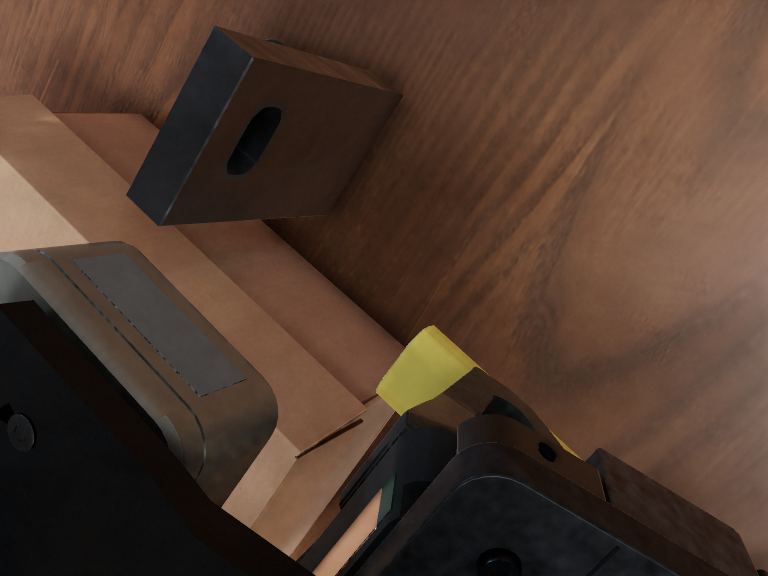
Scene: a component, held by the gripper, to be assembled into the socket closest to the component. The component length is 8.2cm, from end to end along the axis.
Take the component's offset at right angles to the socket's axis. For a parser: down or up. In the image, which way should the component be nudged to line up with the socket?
up
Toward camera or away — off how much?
17.7 mm toward the camera.
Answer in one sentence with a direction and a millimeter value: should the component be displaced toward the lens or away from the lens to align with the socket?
It should be displaced 17.7 mm away from the lens.
